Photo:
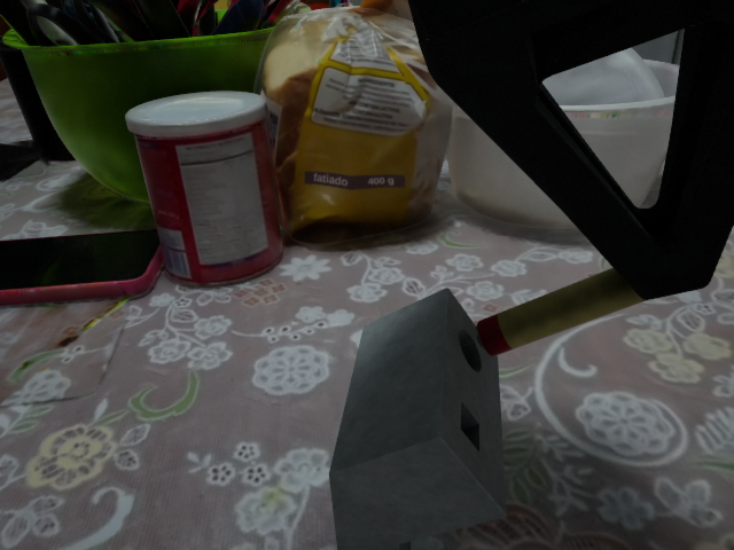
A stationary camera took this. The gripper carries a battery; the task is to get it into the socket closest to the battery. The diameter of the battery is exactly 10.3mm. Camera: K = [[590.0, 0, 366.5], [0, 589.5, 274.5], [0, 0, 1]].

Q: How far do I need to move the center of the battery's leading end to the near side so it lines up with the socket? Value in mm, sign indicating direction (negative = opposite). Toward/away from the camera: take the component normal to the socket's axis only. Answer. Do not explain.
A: -3.1
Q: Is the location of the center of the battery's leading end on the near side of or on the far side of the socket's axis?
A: near side
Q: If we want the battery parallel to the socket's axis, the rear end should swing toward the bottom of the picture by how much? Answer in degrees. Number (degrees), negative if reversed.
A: -1
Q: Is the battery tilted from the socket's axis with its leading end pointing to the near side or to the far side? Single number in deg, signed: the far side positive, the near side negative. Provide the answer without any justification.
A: -1
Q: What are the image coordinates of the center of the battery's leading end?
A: (479, 341)
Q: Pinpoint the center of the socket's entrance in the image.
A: (470, 350)
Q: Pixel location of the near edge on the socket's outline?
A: (463, 353)
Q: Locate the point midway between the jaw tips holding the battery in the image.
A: (668, 279)
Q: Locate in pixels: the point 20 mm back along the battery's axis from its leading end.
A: (550, 314)
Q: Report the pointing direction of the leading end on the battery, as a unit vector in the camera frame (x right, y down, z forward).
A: [-0.83, 0.39, 0.40]
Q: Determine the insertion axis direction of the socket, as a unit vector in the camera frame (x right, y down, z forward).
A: [-0.81, 0.41, 0.42]
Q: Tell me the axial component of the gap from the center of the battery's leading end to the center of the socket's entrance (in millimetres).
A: 4.7
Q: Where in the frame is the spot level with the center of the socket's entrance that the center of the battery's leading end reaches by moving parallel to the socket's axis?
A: (464, 347)
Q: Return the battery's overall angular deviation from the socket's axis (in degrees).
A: 2
